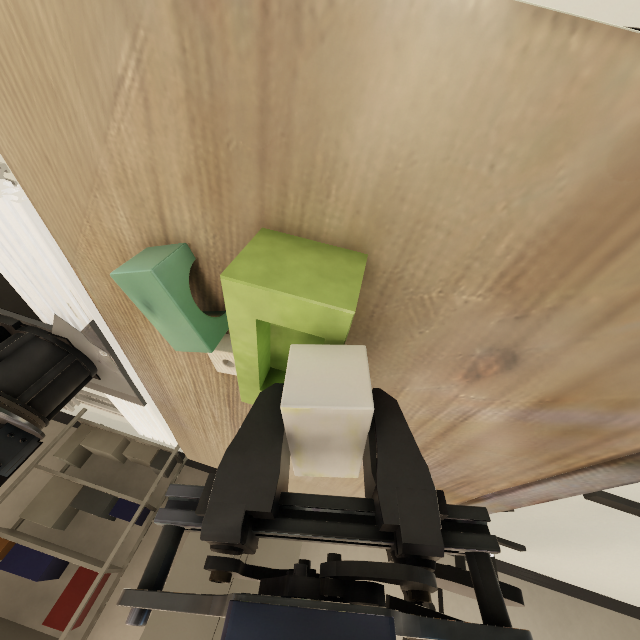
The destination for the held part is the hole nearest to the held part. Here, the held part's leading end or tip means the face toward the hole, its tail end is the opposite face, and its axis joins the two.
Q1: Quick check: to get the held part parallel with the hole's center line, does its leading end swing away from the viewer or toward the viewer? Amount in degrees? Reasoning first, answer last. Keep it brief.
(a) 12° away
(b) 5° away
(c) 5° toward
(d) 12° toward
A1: Leading end at (327, 388)
20 mm back along its center line: (326, 428)
If it were straight, that would be at (317, 428)
The difference has a component of 1.9 px toward the viewer
At about 1.0 px/mm, that's 1.9 / 1.0 = 1.9 mm
Its tail end leans asin(1.9 / 20) = 5° that way, so its leading end points away from the viewer
Answer: c
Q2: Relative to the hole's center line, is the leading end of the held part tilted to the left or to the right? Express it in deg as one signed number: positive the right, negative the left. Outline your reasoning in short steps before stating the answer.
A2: Leading end at (327, 388)
20 mm back along its center line: (326, 428)
If it were straight, that would be at (317, 428)
The difference has a component of 9.0 px to the right
At about 2.37 px/mm, that's 9.0 / 2.37 = 3.8 mm
Its tail end leans asin(3.8 / 20) = 11° that way, so its leading end points to the left
Answer: -11
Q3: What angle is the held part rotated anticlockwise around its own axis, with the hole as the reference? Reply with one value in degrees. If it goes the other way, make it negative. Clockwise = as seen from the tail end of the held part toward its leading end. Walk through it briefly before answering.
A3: Across its leading end, its midline runs from (295, 387) to (359, 388)
Matched to the hole, that would run from (295, 384) to (358, 391)
So it's rolled about 9° anticlockwise
Answer: 9
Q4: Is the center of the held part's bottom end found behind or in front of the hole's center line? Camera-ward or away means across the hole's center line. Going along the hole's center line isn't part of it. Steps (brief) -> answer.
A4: Leading end at (327, 388), hole at (286, 368)
Gap along the axis ≈ 6.1 mm
Pushed straight in, it lands at (330, 377)
Its miss has a component of 5.7 px toward the viewer
Scale that way ≈ 1.09 px/mm
Offset = 5.7 / 1.09 = 5.2 mm
Answer: in front
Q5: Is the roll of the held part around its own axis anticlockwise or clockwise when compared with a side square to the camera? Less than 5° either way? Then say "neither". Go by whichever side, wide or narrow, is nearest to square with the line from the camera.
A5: neither
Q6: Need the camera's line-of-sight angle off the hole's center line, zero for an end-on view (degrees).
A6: 58
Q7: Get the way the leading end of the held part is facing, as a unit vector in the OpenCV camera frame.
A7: [0.03, -0.66, 0.75]
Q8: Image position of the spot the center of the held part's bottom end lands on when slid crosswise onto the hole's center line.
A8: (282, 378)
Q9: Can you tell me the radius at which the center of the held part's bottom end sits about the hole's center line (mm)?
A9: 22.6
